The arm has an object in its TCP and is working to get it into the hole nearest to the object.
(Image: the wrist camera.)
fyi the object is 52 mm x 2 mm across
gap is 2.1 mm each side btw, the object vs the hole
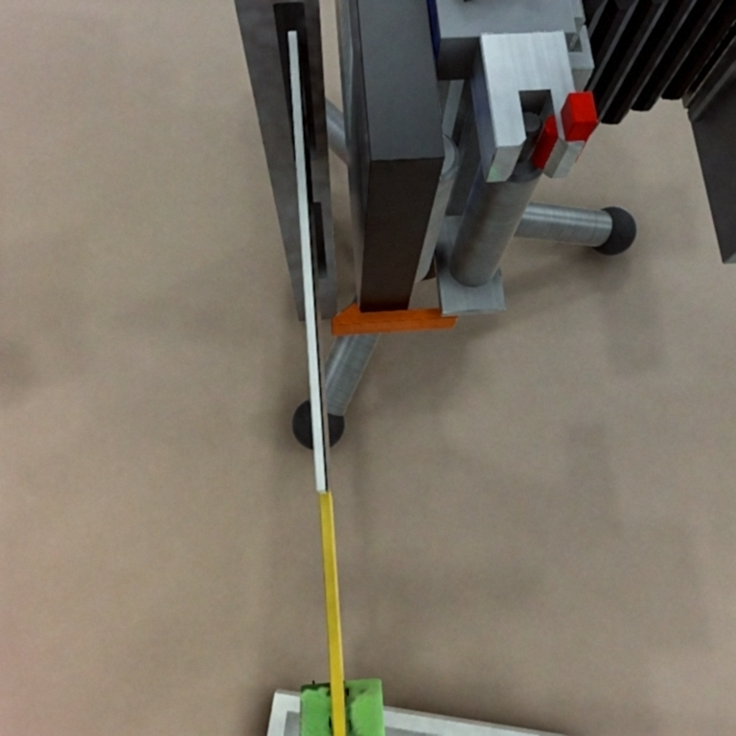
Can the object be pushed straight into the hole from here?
Not yet. Tilt the object's rear end 5° closer to the camera, pivoting on its leading end. Move the object 0.002 m farther from the camera. Then guide it straight in.

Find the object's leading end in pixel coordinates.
(301, 103)

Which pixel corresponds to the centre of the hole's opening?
(298, 93)

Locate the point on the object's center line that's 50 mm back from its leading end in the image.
(314, 316)

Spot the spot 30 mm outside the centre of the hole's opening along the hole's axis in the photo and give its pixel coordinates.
(305, 210)

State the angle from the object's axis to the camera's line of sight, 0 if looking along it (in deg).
59°

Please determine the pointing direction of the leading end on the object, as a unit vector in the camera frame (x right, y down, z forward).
[-0.08, -0.98, 0.20]

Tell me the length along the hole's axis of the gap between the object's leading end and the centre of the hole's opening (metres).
0.004 m

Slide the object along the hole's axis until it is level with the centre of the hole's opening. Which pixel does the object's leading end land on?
(300, 89)
